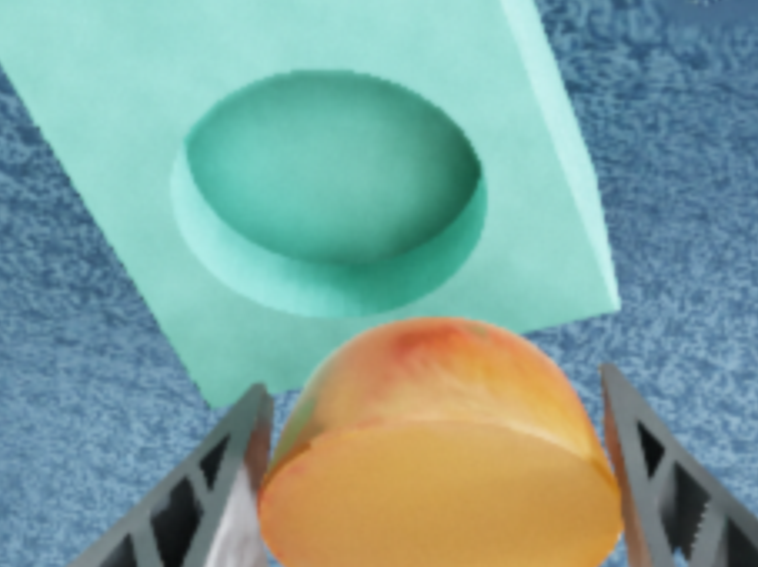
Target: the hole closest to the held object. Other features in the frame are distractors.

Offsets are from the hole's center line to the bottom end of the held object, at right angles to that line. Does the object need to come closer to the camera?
Yes.

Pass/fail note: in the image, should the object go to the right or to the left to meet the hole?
To the left

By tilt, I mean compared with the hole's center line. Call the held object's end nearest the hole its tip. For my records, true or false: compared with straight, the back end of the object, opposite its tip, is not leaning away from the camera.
False

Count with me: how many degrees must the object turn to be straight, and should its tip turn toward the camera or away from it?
7 degrees, away from the camera.

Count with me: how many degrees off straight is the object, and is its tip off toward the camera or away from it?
7 degrees, toward the camera.
